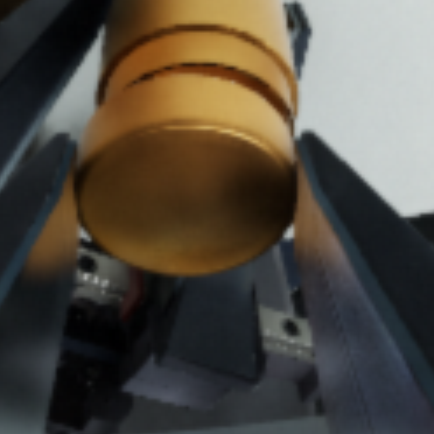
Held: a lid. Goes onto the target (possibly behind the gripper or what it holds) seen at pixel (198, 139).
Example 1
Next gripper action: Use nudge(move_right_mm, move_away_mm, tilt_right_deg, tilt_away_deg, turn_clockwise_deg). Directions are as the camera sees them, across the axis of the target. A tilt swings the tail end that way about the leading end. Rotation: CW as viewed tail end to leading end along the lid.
nudge(2.0, -1.5, 0, 2, 0)
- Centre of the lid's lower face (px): [185, 159]
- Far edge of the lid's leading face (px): [186, 232]
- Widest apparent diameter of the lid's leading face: 215 px
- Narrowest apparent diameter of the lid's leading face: 157 px
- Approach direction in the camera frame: [0.06, -0.68, 0.73]
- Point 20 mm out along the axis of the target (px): [199, 237]
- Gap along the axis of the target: 3.1 mm
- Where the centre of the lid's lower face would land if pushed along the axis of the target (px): [185, 146]
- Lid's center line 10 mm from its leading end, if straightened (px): [185, 208]
